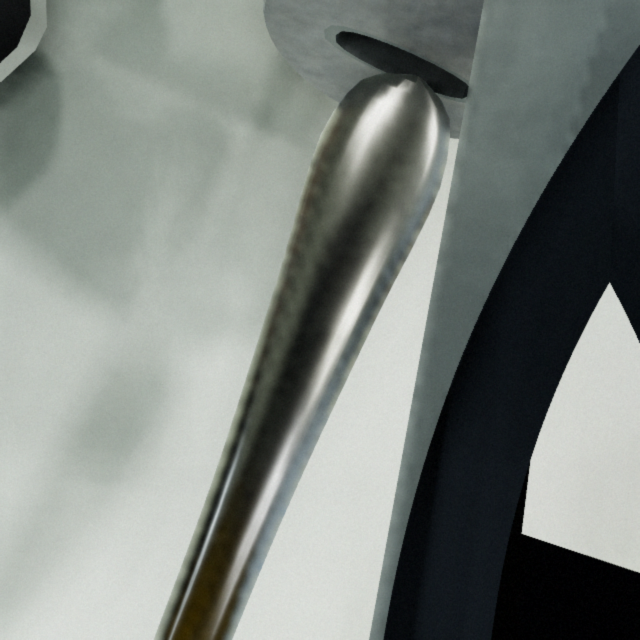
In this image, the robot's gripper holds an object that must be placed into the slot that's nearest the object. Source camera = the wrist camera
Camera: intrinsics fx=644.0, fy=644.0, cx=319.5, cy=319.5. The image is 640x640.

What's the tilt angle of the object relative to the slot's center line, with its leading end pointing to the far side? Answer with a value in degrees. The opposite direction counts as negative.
-3.6
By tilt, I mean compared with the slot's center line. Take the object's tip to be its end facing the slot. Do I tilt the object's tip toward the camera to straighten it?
No.
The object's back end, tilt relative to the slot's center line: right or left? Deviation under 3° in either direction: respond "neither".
neither
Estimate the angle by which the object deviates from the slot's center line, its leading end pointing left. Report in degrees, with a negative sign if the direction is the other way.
-1.4
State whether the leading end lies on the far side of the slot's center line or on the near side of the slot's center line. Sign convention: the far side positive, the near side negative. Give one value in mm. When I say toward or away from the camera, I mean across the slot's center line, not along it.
0.2
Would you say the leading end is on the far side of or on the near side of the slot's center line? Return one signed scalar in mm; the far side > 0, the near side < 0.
0.2
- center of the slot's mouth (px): (404, 66)
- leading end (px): (412, 80)
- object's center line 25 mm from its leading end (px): (344, 259)
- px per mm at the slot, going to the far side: 3.9
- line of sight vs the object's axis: 66.7°
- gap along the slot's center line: 1.3 mm
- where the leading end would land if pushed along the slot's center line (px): (416, 71)
